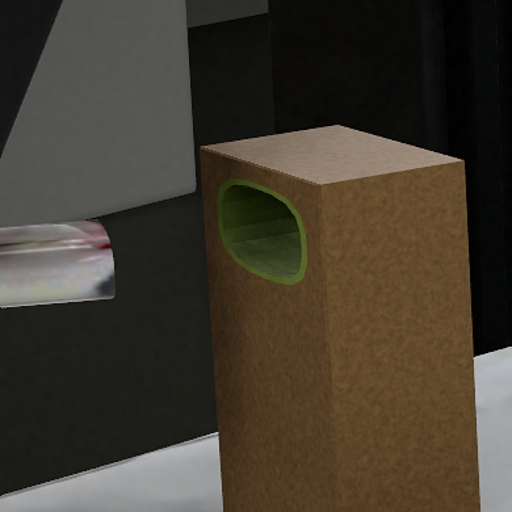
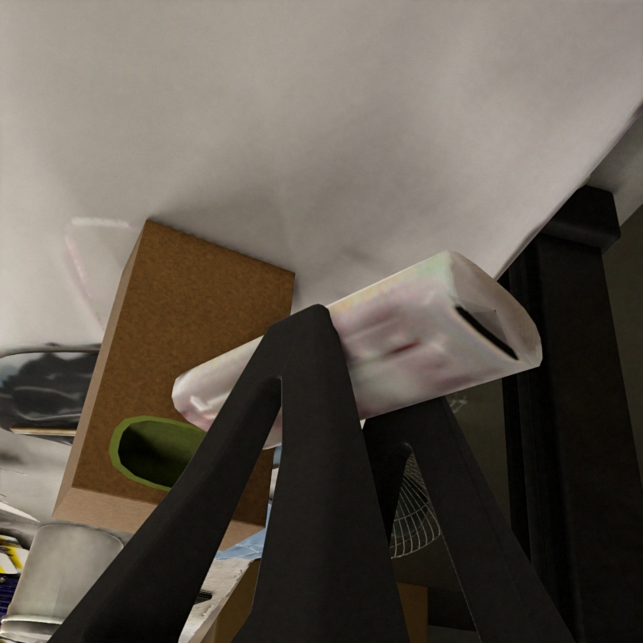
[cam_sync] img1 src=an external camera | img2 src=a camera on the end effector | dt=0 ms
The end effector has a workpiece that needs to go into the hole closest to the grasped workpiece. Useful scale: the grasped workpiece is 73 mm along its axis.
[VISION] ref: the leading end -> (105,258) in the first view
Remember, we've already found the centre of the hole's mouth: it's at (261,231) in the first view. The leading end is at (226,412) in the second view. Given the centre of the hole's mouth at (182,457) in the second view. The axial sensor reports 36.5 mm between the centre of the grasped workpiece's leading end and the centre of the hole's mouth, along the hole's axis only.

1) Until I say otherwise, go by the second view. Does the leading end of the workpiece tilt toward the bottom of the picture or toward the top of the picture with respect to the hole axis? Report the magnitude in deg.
up, 2°
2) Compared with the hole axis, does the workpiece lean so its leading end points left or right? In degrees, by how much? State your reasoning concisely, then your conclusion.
Leading end at (226,412)
50 mm back along its center line: (390,350)
If it were straight, that would be at (323,316)
The difference has a component of 75.5 px right
At about 4.84 px/mm, that's 75.5 / 4.84 = 15.6 mm
Its rear end leans asin(15.6 / 50) = 18° that way, so its leading end points left
Answer: left, 18°
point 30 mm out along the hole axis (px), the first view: (133,253)
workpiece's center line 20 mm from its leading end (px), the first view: (7,266)
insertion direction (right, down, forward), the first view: [0.86, -0.16, 0.49]
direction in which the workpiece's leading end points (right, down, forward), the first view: [0.98, -0.08, 0.20]
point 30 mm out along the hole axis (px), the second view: (219,421)
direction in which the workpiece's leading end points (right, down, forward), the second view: [-0.71, 0.32, 0.63]
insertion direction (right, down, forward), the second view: [-0.46, 0.45, 0.77]
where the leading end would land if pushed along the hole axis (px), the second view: (181,457)
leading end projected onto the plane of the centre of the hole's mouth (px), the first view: (261,231)
